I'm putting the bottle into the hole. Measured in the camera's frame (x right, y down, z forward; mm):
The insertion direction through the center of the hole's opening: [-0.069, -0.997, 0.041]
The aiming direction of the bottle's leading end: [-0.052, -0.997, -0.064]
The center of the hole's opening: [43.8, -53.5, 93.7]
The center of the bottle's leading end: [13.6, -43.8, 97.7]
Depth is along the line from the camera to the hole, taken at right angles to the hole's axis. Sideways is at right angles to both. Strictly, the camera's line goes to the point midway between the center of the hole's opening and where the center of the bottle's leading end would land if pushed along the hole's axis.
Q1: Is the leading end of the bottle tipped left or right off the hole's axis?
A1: right
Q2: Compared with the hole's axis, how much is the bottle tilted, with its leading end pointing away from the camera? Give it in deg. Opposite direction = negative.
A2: -5
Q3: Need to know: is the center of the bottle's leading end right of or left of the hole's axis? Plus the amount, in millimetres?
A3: left, 30.6 mm
